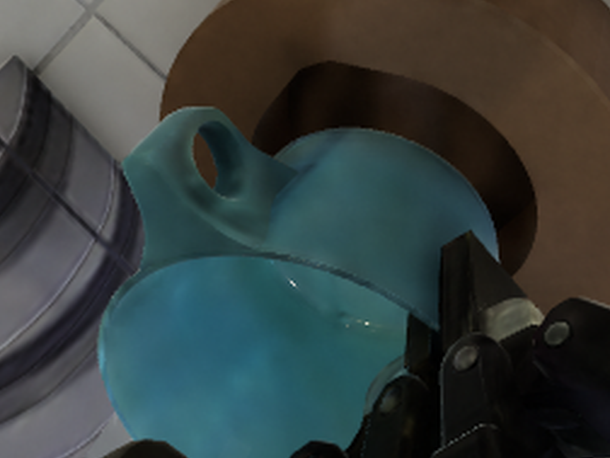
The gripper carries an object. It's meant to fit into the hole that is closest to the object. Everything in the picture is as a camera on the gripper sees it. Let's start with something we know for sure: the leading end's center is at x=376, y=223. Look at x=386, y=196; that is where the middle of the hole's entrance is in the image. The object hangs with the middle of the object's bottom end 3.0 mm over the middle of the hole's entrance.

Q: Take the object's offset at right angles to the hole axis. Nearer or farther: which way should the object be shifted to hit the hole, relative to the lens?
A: Nearer
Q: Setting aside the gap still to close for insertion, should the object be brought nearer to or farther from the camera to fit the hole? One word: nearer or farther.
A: nearer
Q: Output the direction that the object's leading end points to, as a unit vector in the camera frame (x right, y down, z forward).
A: [0.29, -0.46, 0.84]
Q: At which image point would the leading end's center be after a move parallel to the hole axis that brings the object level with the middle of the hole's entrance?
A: x=379, y=216
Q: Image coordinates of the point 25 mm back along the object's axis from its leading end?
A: x=349, y=288
